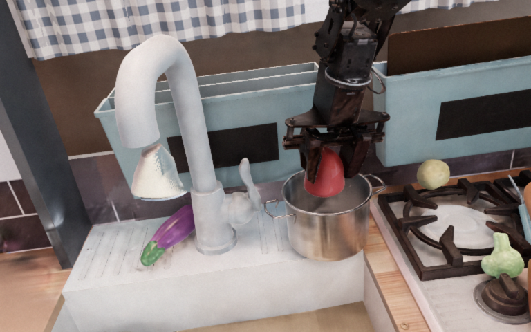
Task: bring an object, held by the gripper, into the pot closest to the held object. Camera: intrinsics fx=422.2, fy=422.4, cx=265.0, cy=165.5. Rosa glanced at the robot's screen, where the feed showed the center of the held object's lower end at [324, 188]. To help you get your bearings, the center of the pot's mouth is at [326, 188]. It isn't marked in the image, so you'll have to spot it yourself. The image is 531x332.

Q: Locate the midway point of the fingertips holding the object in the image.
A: [327, 174]

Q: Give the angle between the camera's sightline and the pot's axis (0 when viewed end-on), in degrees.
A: 57.5

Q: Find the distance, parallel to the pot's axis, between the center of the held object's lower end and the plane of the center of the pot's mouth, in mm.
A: 3 mm

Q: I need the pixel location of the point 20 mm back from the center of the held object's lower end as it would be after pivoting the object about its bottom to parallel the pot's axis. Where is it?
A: [324, 171]

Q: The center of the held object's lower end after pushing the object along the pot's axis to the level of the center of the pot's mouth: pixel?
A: [325, 190]

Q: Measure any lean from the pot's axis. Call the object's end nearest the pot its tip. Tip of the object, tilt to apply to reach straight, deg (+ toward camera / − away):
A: -3.5°

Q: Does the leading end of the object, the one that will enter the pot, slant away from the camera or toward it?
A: toward

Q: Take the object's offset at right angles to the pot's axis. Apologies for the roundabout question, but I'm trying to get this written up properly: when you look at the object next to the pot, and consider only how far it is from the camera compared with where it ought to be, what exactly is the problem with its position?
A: It's too close to the camera

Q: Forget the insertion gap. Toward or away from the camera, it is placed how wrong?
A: Too much toward the camera
